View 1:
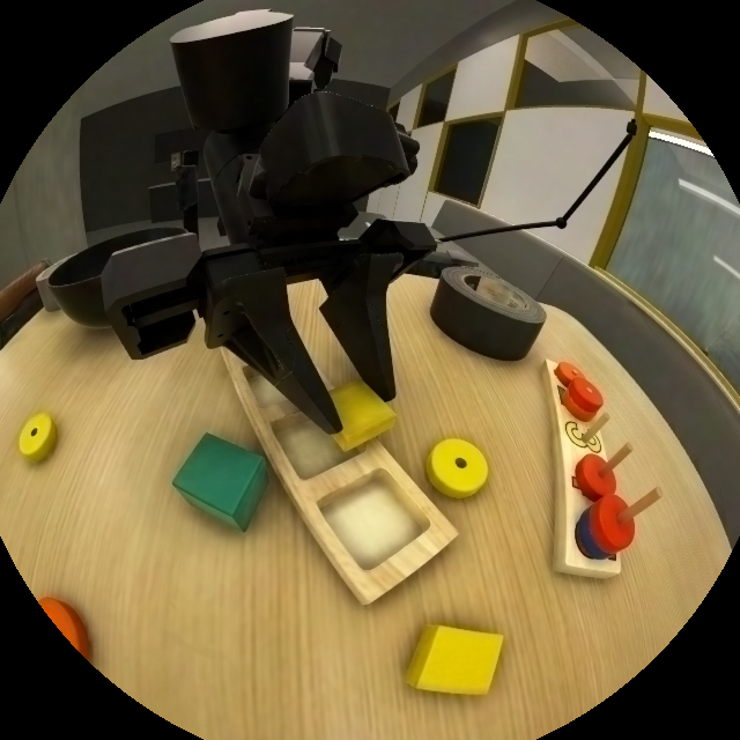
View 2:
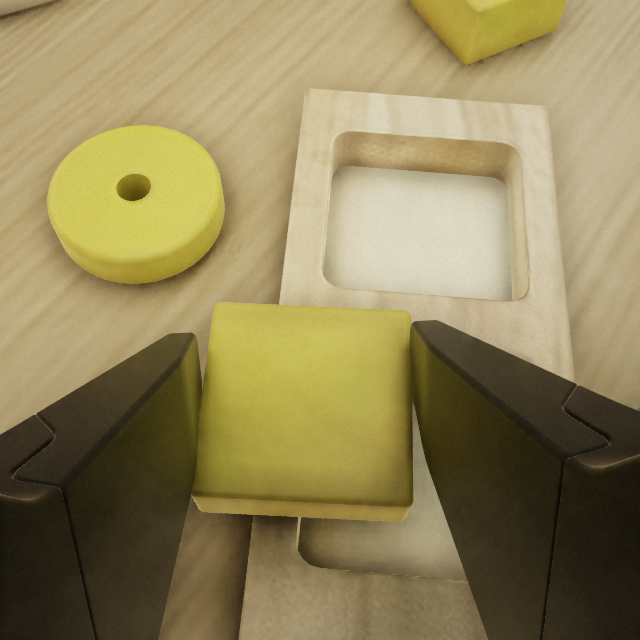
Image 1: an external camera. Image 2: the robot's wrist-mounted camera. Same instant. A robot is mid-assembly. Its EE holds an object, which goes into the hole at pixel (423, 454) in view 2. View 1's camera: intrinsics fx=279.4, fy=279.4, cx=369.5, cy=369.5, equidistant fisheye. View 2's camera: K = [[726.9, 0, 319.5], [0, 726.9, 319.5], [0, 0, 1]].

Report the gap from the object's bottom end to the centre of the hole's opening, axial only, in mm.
5.8
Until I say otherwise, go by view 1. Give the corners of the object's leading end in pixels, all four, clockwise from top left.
[311, 409], [358, 390], [392, 427], [344, 453]
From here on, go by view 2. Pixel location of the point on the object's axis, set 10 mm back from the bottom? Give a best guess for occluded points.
[306, 397]
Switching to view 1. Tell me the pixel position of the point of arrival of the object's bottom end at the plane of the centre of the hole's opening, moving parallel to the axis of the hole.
[350, 425]
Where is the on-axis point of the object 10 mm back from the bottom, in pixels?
[354, 406]
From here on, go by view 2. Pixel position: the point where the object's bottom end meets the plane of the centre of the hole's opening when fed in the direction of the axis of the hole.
[307, 432]
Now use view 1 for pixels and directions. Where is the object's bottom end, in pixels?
[352, 419]
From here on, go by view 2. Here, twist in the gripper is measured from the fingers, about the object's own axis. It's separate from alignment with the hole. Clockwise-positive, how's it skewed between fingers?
+6°
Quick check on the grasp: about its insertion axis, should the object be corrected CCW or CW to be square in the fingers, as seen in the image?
CCW
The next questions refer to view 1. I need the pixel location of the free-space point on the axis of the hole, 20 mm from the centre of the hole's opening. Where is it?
[319, 411]
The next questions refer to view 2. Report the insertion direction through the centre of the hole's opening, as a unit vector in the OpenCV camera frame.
[-0.02, 0.48, 0.88]
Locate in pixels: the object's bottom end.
[307, 420]
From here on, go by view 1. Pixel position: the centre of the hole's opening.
[317, 436]
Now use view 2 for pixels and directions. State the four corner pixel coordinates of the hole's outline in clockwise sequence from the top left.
[314, 339], [535, 357], [550, 588], [292, 566]
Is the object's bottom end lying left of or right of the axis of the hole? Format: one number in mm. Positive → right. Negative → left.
-19.7
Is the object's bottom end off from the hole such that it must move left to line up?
no
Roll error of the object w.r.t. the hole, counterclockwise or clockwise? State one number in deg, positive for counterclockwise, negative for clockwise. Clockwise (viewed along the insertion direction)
2
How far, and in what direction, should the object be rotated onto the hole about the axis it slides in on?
2 degrees clockwise
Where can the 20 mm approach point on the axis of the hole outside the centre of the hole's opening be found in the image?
[442, 410]
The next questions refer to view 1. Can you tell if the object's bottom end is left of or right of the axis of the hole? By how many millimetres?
16.8 mm right
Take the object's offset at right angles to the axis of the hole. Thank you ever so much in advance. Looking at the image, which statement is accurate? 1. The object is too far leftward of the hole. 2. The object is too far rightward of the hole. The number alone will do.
2
